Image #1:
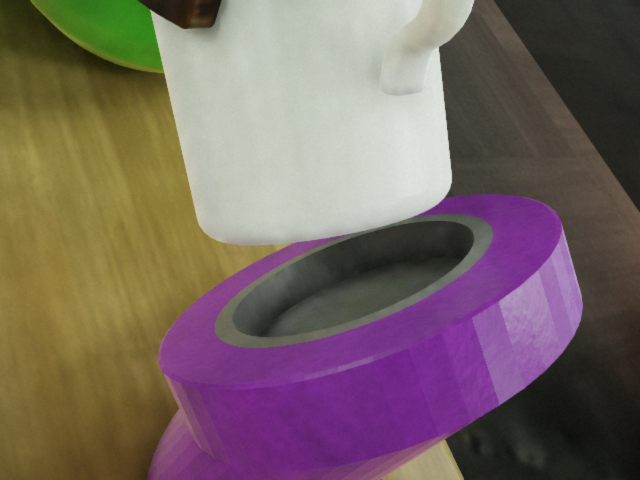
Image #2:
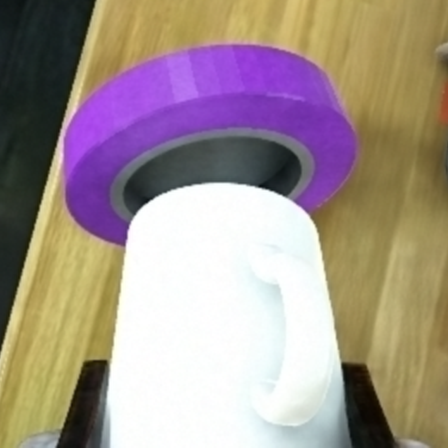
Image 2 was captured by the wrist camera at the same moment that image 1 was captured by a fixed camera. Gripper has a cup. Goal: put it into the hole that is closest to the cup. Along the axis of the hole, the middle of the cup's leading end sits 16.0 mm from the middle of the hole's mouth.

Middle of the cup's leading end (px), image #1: [328, 219]
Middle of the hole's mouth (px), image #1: [350, 272]
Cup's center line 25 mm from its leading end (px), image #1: [313, 125]
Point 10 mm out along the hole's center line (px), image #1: [338, 239]
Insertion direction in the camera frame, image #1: [0.34, 0.91, 0.25]
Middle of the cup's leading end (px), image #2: [221, 226]
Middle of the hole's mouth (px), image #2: [213, 187]
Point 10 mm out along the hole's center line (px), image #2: [218, 211]
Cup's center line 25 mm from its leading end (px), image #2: [223, 291]
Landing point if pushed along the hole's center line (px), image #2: [213, 189]
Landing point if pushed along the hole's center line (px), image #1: [348, 273]
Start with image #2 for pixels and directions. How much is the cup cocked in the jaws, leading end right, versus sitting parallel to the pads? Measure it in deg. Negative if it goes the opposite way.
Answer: 0
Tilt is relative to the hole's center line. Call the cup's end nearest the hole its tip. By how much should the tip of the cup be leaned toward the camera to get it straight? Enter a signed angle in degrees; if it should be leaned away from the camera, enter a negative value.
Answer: 6°
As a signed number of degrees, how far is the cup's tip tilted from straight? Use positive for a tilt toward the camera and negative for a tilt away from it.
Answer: -6°
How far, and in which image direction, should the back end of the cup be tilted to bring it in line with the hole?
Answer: 10° to the right
